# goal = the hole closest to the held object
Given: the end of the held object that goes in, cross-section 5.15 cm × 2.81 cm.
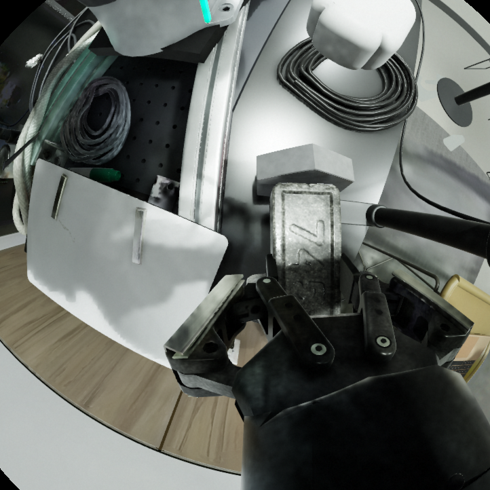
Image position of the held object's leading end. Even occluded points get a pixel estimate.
x=302, y=186

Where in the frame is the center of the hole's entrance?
x=302, y=188

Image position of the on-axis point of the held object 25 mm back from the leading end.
x=304, y=218

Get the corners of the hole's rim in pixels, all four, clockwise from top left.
x=275, y=183, x=334, y=184, x=325, y=192, x=273, y=192

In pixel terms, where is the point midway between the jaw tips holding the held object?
x=305, y=263

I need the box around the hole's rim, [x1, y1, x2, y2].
[273, 183, 334, 192]

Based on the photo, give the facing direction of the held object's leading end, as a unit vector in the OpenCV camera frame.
[-0.02, -1.00, -0.02]

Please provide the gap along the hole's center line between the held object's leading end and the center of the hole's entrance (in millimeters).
8.3

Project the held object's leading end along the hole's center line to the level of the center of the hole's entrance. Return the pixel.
x=302, y=176

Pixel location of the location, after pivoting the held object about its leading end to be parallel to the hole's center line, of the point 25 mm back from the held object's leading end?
x=304, y=218

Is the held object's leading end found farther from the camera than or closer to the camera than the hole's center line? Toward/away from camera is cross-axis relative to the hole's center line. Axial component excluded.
Closer

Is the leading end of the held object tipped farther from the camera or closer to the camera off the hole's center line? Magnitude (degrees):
0.5° closer

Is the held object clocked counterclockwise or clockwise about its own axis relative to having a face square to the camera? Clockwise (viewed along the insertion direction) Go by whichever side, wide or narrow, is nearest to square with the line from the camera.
Clockwise
